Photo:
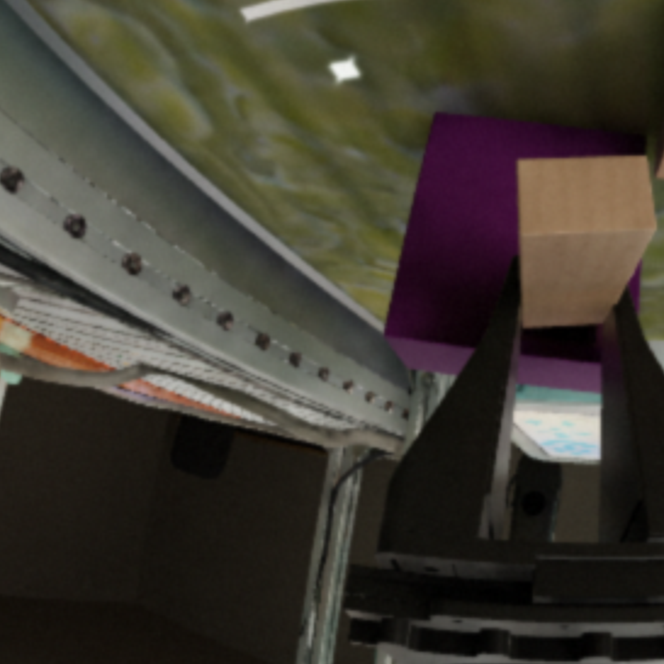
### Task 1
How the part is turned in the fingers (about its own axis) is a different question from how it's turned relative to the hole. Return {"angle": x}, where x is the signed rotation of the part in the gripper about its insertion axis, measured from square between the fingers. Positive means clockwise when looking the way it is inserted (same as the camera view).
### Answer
{"angle": -5.5}
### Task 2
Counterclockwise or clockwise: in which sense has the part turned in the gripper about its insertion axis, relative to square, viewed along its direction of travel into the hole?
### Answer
Counterclockwise
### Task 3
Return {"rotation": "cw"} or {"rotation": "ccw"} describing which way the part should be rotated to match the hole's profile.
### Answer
{"rotation": "cw"}
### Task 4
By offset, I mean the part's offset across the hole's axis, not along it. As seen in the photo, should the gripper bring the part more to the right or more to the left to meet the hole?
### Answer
It should bring it more to the left.
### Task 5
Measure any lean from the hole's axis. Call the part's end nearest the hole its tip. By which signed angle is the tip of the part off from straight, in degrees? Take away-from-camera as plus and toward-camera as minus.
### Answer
+4.0°
